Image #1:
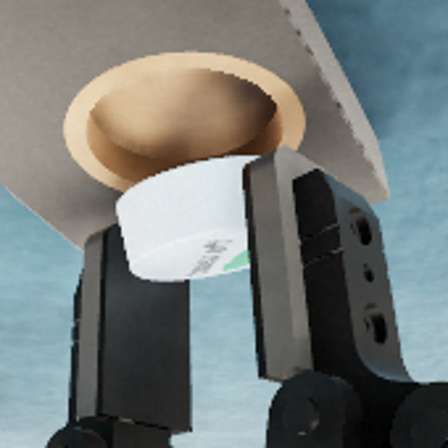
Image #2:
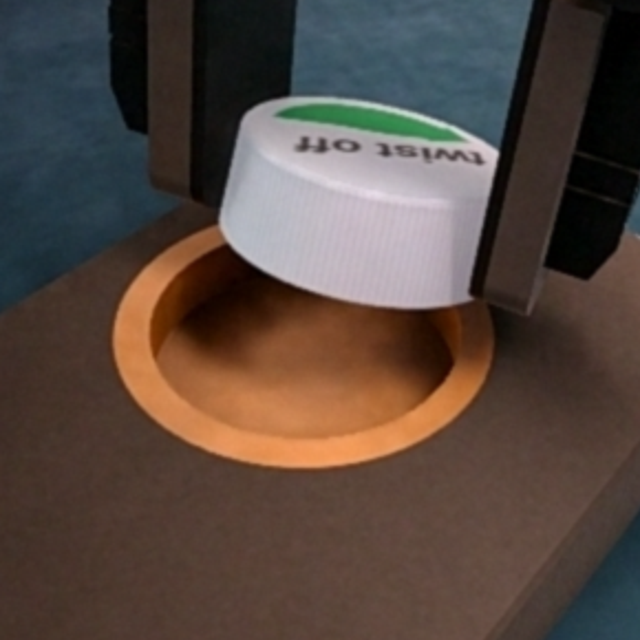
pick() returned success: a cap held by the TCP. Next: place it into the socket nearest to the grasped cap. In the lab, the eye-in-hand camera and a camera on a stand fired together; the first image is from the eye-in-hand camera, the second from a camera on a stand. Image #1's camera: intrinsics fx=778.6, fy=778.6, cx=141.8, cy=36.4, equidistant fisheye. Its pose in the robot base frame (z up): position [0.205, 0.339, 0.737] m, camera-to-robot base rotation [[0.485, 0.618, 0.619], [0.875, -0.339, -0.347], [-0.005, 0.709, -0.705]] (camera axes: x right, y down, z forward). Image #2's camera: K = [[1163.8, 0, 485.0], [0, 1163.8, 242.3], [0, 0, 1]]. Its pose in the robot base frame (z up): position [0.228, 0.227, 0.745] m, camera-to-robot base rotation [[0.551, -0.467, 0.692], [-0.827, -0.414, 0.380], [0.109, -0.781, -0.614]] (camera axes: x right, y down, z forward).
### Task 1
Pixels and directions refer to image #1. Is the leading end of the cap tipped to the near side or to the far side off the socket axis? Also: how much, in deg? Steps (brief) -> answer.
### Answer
If it were straight, the cap would be seen about 57° from end-on
It's seen about 72° from end-on
Its back end leans 72 - 57 = 15° to the far side, so its leading end points to the near side
Answer: 15° to the near side
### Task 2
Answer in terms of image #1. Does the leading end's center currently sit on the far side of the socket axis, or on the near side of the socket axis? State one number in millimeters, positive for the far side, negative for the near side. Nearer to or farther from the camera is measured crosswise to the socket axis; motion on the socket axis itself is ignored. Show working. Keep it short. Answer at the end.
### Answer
Image #1: leading end at (206, 192), socket at (184, 135)
Image #2: leading end at (361, 241), socket at (308, 323)
Let g be the gap along the axis, d the offset away from image #1's camera, and s the offset to the right in image #1
s ≈ 3.3 mm
In image #1 it looks 10.6 mm out along the axis: 0.79 g + 0.61 d - 0.01 s = 10.6
In image #2 it looks 5.9 mm across the axis (right is positive): 0.9 d - 0.44 s = 5.9
Solving: g = 7.2 mm, d = 8.2 mm
Answer: 8.2
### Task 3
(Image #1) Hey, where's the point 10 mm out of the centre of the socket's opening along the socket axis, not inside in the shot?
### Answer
(186, 181)
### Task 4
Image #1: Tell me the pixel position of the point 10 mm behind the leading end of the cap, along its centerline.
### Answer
(217, 244)
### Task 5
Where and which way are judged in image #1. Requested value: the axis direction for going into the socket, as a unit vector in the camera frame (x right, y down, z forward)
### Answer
[0.00, -0.71, 0.70]
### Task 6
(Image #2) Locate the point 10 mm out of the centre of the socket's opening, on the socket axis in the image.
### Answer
(309, 256)
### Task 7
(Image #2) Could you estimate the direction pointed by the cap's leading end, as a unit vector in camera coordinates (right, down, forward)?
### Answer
[-0.24, 0.90, 0.37]
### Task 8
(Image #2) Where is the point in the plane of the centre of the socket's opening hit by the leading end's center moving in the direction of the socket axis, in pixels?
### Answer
(358, 286)
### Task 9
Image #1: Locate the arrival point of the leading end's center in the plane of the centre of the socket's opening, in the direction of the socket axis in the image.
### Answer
(204, 161)
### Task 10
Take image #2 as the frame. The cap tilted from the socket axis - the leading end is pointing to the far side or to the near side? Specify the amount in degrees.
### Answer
15° to the near side
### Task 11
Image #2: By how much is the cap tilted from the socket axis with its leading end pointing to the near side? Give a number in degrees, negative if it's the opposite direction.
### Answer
15
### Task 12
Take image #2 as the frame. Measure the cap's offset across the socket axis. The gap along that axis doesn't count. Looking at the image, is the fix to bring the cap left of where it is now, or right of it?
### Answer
The fix is to bring it left.
